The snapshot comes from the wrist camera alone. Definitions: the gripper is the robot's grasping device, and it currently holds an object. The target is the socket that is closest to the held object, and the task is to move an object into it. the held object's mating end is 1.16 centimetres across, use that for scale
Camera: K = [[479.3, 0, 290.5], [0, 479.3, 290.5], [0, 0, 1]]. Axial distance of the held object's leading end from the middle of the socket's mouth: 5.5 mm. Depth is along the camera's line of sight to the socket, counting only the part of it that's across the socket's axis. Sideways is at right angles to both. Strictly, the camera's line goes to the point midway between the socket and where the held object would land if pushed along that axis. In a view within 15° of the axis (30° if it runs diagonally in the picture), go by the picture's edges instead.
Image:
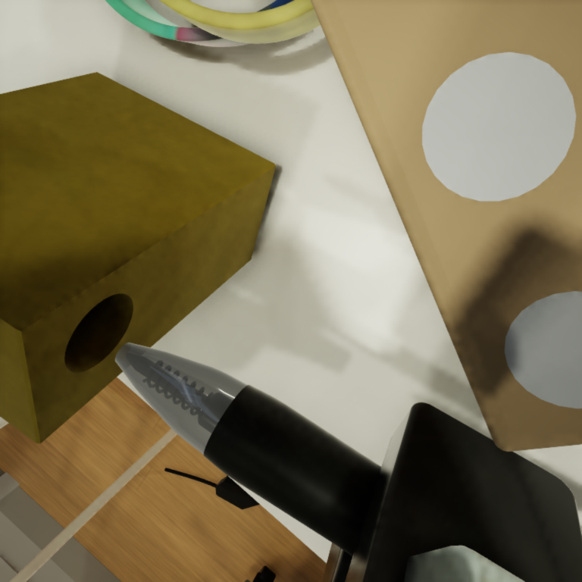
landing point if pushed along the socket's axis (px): (93, 332)
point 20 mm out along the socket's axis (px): (211, 405)

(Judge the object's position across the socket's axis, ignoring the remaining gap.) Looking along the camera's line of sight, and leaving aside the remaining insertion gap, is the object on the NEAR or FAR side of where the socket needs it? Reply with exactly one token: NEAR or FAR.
NEAR

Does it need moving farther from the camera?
Yes.
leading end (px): (123, 352)
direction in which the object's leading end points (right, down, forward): [-0.85, -0.49, 0.18]

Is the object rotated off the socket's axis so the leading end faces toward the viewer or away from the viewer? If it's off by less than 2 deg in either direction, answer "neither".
neither

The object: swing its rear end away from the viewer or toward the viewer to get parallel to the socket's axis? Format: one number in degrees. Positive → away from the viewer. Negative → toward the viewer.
-1
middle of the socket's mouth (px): (101, 333)

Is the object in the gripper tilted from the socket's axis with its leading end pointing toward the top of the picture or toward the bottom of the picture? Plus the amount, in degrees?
down, 1 deg
